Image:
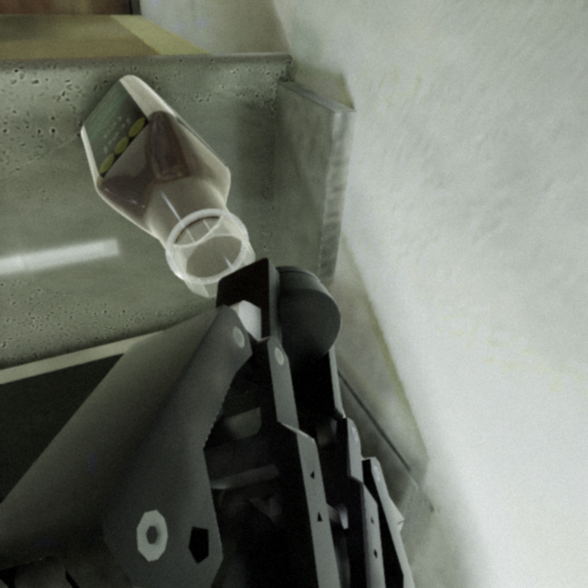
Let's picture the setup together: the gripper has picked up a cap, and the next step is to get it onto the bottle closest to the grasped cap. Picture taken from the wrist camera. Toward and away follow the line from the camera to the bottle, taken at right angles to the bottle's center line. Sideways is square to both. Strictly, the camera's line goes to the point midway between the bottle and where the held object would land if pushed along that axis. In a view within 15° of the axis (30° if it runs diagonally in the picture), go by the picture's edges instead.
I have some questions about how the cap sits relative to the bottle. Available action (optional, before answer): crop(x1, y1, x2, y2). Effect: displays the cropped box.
crop(150, 150, 360, 360)
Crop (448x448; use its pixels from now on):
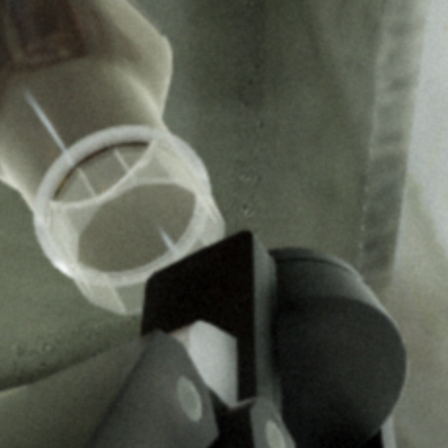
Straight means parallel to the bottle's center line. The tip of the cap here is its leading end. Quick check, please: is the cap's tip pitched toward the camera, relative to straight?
No
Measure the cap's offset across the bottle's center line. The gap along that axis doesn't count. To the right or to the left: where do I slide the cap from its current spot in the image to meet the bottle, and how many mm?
To the left, 10.2 mm
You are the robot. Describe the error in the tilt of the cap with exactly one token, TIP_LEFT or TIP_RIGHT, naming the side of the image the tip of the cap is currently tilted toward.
TIP_RIGHT
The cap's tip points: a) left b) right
b
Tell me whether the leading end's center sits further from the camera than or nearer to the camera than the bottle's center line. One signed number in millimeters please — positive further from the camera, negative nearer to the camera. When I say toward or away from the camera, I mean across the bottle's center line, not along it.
4.4
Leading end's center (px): (271, 337)
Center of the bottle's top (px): (149, 248)
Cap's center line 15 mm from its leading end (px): (299, 386)
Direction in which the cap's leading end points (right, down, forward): [-0.34, -0.53, 0.78]
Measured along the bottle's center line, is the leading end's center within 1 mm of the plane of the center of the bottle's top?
No
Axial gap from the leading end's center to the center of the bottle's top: 36.6 mm
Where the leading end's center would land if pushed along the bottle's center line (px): (200, 236)
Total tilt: 7 degrees
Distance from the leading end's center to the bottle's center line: 11.1 mm
